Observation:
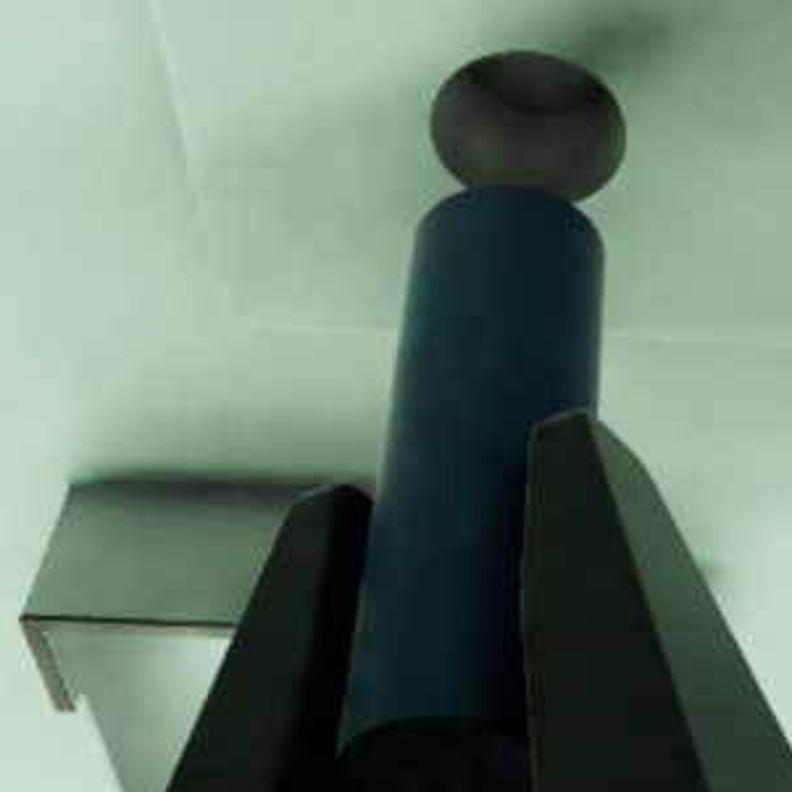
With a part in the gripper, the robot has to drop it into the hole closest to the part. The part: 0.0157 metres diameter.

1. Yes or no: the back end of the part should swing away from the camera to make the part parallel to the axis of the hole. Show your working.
Leading end at (509, 252)
30 mm back along its center line: (480, 548)
If it were straight, that would be at (460, 534)
The difference has a component of 11.5 px away from the camera
At about 9.09 px/mm, that's 11.5 / 9.09 = 1.3 mm
Its back end leans asin(1.3 / 30) = 2° that way, so its leading end points toward the camera
Answer: no

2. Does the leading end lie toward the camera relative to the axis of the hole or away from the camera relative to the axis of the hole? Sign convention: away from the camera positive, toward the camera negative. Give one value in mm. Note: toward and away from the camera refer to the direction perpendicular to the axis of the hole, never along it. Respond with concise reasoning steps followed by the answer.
Leading end at (509, 252), hole at (528, 133)
Gap along the axis ≈ 13.4 mm
Pushed straight in, it lands at (526, 150)
Its miss has a component of 16.9 px away from the camera
Scale that way ≈ 9.16 px/mm
Offset = 16.9 / 9.16 = 1.8 mm
Answer: +1.8

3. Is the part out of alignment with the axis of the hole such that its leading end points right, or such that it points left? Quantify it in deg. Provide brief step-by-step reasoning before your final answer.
Leading end at (509, 252)
30 mm back along its center line: (480, 548)
If it were straight, that would be at (460, 534)
The difference has a component of 21.8 px right
At about 14.27 px/mm, that's 21.8 / 14.27 = 1.5 mm
Its back end leans asin(1.5 / 30) = 3° that way, so its leading end points left
Answer: left, 3°

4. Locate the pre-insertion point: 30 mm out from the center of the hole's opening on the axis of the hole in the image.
(485, 380)

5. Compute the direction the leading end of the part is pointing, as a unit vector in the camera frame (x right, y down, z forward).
[0.04, -0.73, 0.68]

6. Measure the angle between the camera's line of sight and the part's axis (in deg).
44°
